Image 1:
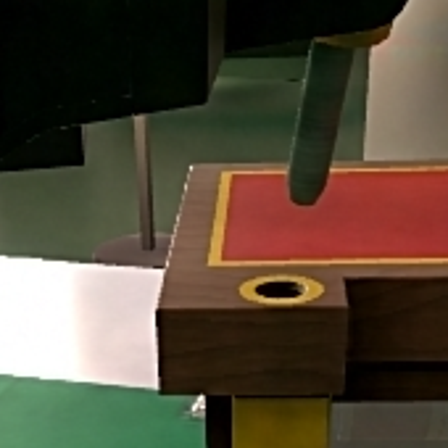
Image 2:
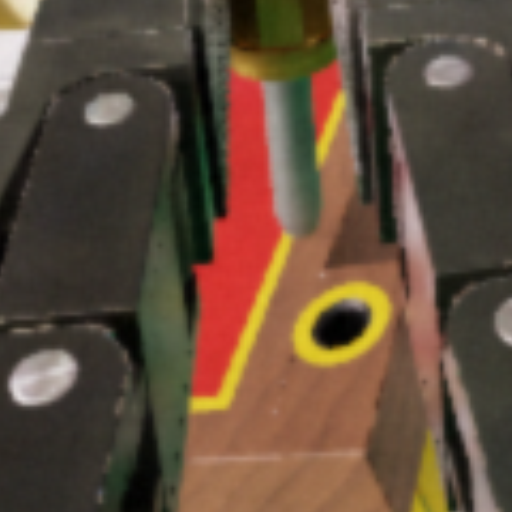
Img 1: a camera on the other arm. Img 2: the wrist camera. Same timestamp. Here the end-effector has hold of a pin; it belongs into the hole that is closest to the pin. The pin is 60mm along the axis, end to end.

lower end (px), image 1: (302, 200)
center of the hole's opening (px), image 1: (281, 289)
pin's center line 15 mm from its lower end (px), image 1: (323, 96)
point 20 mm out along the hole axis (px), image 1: (284, 148)
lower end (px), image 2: (300, 230)
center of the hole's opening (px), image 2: (341, 322)
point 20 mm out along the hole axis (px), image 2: (285, 197)
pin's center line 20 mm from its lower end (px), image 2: (287, 85)
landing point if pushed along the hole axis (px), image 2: (334, 305)
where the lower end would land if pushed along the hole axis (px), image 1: (300, 285)
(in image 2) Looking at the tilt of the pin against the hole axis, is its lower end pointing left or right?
left
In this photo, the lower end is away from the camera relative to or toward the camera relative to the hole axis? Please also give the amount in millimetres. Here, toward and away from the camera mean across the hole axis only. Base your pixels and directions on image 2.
away, 3.4 mm
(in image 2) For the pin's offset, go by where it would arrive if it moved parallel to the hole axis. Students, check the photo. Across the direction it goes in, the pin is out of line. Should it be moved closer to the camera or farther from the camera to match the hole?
Closer
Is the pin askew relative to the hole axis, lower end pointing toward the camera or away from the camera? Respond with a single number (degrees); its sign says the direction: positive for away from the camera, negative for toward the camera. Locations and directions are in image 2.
0
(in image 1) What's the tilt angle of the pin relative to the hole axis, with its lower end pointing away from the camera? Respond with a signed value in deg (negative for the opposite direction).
14
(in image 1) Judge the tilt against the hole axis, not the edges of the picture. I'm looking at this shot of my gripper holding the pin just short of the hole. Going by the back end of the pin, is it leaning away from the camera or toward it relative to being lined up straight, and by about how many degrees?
Toward the camera, 14°
